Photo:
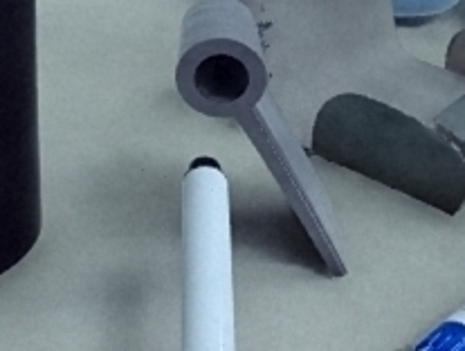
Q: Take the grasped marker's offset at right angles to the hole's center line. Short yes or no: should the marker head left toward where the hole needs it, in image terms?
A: No
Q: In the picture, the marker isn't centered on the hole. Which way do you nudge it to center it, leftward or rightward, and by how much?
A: Rightward, 4.0 mm
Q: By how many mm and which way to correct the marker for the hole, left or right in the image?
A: 4.0 mm right
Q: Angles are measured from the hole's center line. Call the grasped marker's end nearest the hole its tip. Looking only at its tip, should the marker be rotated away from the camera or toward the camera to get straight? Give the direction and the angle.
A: Away from the camera, 11°
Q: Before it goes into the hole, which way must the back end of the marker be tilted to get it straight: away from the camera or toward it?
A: The back end must be tilted 11° toward the camera.
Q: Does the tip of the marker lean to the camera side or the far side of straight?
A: It leans to the camera side, by 11°.
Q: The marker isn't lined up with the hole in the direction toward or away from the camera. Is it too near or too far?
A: Too far
